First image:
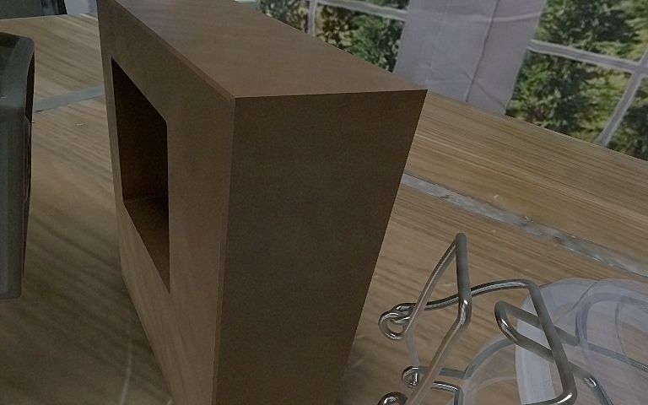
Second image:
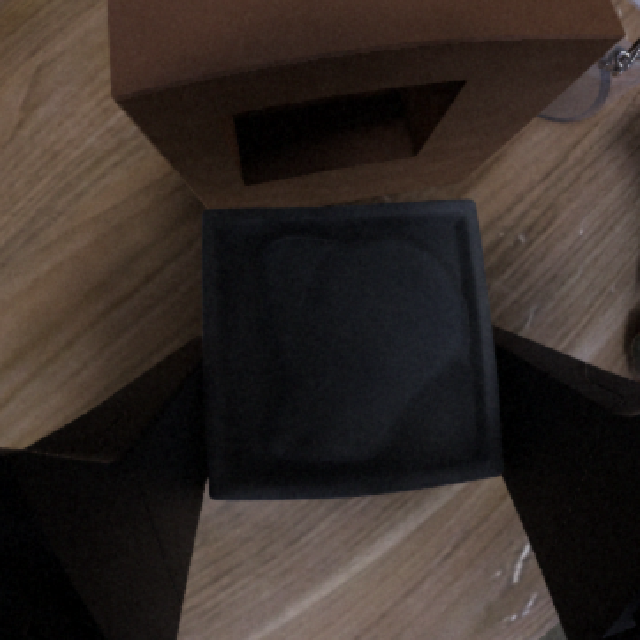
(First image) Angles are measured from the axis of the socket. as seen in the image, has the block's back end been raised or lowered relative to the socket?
it's been raised.
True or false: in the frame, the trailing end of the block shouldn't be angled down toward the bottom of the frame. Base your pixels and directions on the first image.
False
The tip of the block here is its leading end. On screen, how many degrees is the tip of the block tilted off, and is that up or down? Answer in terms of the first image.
11.9°, down
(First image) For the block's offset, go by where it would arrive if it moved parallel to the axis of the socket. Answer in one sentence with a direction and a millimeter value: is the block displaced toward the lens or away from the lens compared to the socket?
It is displaced 4.2 mm away from the lens.
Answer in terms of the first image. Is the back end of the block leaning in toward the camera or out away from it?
away
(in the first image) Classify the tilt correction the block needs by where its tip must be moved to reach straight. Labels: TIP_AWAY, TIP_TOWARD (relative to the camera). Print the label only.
TIP_AWAY
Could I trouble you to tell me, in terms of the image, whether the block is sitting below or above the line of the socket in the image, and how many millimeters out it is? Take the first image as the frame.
Above, 7.0 mm
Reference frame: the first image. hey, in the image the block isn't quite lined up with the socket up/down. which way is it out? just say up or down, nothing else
up
